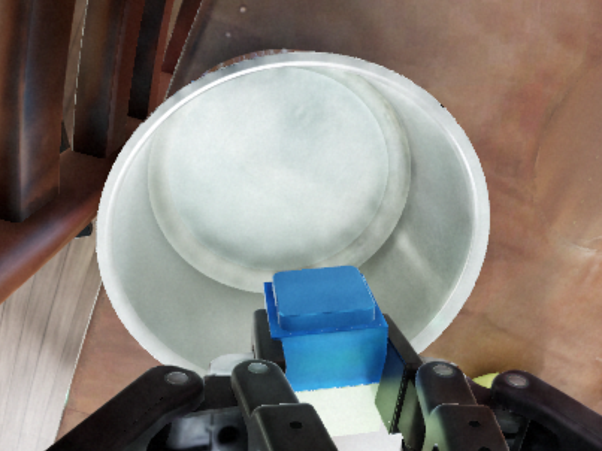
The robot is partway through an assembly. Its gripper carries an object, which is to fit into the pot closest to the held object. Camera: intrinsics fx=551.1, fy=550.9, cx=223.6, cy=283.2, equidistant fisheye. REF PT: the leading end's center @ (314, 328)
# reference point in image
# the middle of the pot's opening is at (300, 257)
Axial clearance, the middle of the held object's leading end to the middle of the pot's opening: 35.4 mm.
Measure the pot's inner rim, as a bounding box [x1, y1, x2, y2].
[104, 63, 482, 395]
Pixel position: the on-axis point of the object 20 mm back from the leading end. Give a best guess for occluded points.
(323, 364)
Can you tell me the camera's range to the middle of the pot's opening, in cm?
20.8 cm
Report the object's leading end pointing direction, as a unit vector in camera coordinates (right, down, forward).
[-0.01, -0.47, 0.88]
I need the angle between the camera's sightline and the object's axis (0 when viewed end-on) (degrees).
33.8°
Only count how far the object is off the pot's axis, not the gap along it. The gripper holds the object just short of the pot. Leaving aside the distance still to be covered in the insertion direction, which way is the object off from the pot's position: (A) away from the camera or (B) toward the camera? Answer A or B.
A
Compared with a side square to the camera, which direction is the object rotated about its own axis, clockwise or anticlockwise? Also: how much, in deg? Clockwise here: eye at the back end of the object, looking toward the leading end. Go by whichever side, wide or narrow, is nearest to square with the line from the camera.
clockwise, 11.9°
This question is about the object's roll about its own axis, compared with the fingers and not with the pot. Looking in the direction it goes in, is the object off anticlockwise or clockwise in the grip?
anticlockwise
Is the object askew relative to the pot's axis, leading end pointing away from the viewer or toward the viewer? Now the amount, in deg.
away, 6.0°
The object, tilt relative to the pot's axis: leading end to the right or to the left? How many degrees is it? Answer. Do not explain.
left, 1.5°
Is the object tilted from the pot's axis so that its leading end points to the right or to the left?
left
